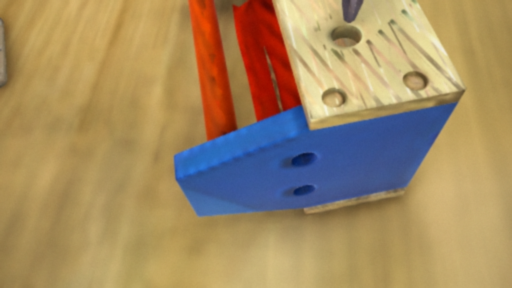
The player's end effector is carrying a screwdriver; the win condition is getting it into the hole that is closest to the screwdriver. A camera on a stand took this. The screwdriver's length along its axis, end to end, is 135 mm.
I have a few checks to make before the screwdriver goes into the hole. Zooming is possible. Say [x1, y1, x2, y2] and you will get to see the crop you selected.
[290, 0, 390, 100]
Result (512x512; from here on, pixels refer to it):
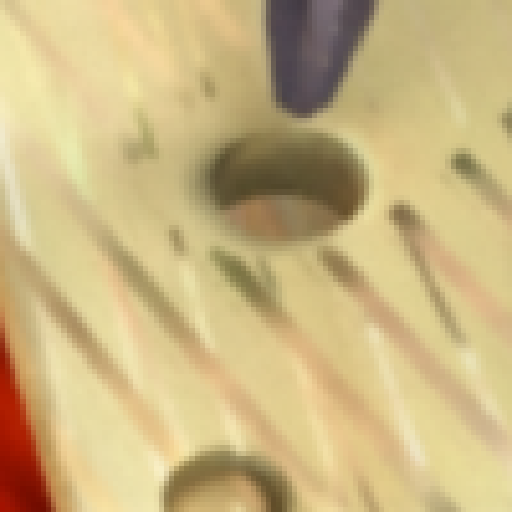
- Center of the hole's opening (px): [289, 181]
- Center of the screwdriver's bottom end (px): [301, 105]
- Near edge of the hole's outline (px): [281, 238]
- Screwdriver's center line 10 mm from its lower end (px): [317, 17]
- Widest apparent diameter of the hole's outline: 156 px
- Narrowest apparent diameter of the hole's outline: 111 px
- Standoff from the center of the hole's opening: 3 mm

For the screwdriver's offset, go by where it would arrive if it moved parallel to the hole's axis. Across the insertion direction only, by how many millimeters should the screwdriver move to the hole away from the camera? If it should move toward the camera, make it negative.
-7 mm

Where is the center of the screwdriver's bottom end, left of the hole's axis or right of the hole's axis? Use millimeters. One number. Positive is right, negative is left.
0

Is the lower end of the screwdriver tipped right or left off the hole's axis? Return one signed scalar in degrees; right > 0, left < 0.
-1.1
